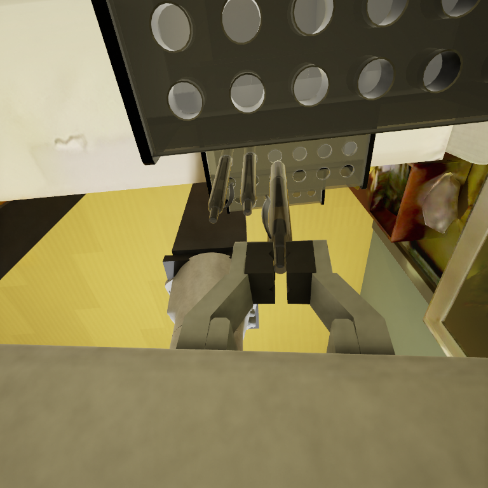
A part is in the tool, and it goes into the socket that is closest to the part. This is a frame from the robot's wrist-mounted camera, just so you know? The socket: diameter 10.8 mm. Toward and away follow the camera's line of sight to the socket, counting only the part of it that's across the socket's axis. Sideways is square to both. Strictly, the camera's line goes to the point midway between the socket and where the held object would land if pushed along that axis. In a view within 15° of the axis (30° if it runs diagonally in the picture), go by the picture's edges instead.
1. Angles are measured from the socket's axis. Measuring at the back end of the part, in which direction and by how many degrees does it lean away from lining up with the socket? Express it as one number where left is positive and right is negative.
+5°

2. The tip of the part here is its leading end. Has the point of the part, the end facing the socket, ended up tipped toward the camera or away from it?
Away from it

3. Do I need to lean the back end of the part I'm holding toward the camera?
No.

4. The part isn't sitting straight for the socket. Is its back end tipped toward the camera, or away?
Toward
